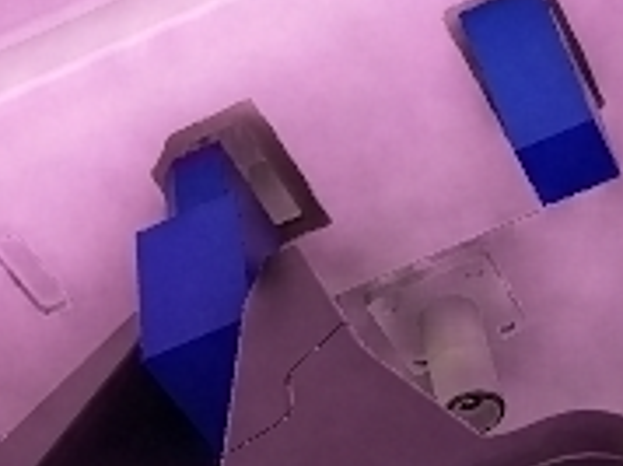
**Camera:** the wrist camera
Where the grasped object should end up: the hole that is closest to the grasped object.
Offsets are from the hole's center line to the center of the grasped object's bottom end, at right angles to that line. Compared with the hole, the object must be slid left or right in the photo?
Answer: Right
